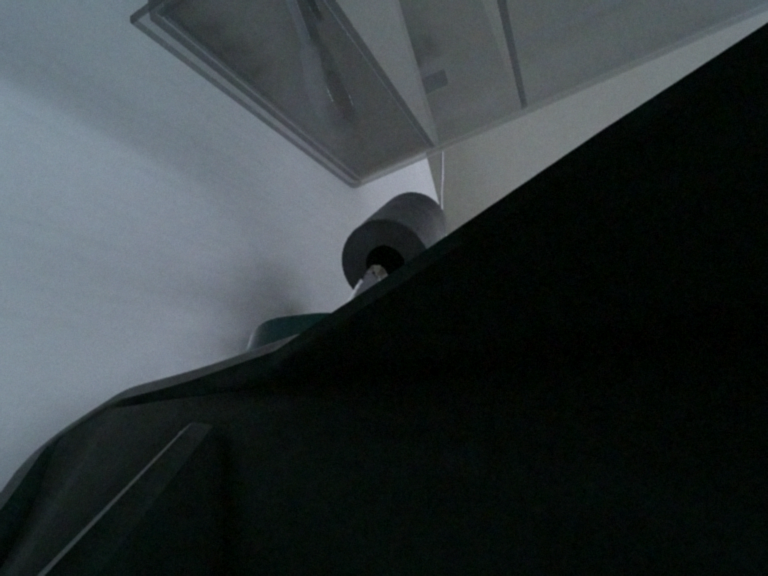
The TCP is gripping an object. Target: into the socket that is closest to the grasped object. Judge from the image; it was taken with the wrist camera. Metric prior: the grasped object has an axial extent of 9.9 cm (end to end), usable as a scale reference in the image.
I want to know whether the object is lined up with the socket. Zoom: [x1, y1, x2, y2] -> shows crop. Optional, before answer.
[320, 220, 420, 320]
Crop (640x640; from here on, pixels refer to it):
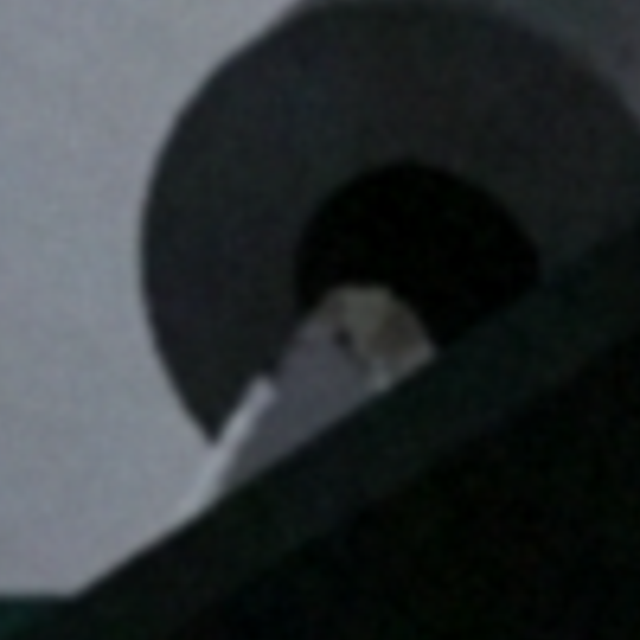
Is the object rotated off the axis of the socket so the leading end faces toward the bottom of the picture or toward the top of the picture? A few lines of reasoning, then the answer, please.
Leading end at (383,312)
10 mm back along its center line: (316,436)
If it were straight, that would be at (319,398)
The difference has a component of 38.7 px toward the bottom of the picture
At about 24.8 px/mm, that's 38.7 / 24.8 = 1.6 mm
Its rear end leans asin(1.6 / 10) = 9° that way, so its leading end points toward the top of the picture
Final answer: Up
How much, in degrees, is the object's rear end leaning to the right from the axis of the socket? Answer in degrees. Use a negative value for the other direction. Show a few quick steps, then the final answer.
Leading end at (383,312)
10 mm back along its center line: (316,436)
If it were straight, that would be at (319,398)
The difference has a component of 4.2 px to the left
At about 25.84 px/mm, that's 4.2 / 25.84 = 0.2 mm
Its rear end leans asin(0.2 / 10) = 1° that way, so its leading end points to the right
Final answer: -1
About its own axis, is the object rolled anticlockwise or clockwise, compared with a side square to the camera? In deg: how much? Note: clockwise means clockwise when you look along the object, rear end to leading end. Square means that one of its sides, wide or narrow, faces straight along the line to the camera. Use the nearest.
Clockwise, 4 deg
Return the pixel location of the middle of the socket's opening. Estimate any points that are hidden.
(415,288)
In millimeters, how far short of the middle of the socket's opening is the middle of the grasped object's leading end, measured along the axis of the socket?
4.3 mm
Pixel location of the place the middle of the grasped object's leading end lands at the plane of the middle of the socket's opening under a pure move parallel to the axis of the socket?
(407,279)
